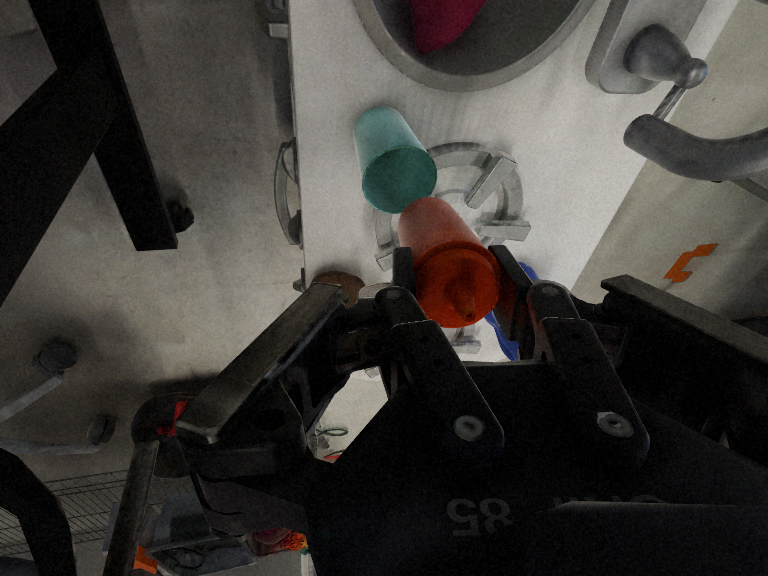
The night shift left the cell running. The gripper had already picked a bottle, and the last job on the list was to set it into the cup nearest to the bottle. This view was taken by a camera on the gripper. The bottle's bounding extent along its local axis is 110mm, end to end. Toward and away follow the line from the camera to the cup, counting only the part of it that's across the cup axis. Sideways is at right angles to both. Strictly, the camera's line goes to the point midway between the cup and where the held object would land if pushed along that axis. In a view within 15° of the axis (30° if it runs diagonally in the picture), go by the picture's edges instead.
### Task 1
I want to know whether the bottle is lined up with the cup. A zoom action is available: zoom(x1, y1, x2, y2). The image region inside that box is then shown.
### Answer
zoom(200, 90, 620, 510)
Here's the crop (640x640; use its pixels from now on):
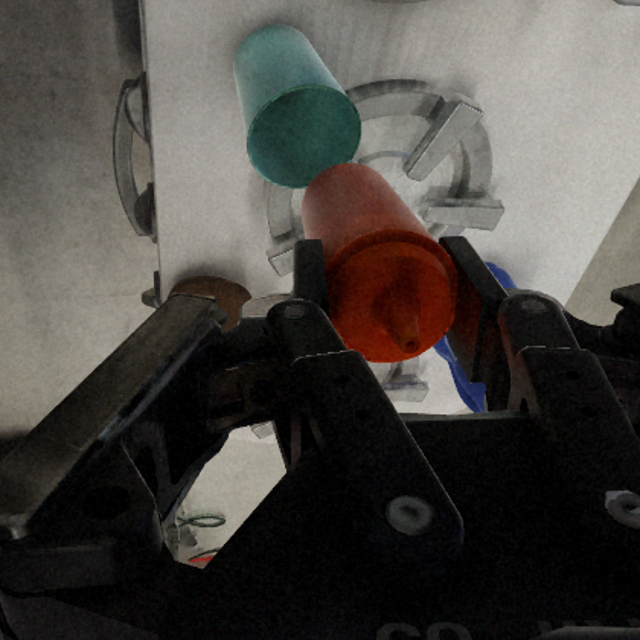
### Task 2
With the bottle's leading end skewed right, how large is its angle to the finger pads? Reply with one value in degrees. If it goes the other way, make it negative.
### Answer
-0.9
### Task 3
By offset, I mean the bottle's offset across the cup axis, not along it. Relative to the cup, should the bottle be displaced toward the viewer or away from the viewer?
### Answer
Toward the viewer
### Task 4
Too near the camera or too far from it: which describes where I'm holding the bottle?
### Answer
Too far from it.
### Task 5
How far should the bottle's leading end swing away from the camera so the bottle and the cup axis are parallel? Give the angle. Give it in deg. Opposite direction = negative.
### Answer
-24.5
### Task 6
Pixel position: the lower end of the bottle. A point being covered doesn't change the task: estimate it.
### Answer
(347, 208)
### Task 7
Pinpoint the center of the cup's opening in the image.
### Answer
(305, 140)
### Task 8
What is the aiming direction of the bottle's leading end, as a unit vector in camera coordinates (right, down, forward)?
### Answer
[-0.02, -0.40, 0.92]
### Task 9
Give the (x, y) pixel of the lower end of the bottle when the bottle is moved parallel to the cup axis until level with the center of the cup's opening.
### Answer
(320, 146)
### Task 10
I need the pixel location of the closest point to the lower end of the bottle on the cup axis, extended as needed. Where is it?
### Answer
(330, 202)
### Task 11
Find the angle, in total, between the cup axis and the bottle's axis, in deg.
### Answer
24.5
